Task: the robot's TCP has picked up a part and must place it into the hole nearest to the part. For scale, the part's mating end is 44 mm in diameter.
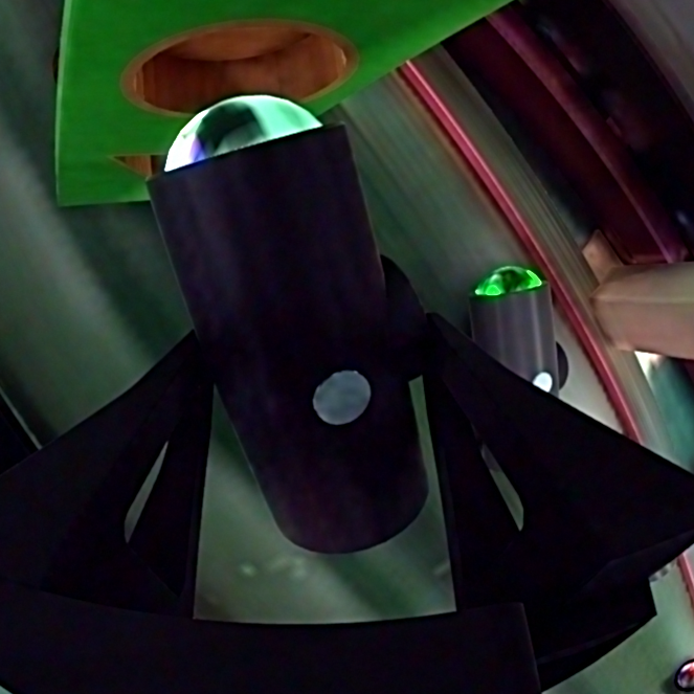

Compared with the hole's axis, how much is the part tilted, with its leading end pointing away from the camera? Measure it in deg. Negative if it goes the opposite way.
-14
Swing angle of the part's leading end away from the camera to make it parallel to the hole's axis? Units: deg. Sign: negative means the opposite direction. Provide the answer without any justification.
+14
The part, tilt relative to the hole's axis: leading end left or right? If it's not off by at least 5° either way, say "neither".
left
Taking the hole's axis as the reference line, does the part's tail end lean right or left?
right
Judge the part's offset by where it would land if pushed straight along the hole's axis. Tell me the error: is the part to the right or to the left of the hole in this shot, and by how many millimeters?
To the left, 2.6 millimeters
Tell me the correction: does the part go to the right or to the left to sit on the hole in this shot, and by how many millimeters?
To the right, 2.6 millimeters
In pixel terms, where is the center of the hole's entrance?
(240, 78)
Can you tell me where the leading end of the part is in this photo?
(230, 100)
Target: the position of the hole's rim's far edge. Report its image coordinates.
(243, 112)
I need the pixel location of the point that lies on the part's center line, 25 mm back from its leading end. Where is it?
(262, 213)
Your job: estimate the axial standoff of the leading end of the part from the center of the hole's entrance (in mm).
4.8 mm
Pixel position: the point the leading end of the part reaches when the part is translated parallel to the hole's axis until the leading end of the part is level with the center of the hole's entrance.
(228, 80)
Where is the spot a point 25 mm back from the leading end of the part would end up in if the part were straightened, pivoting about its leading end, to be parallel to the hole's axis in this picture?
(244, 217)
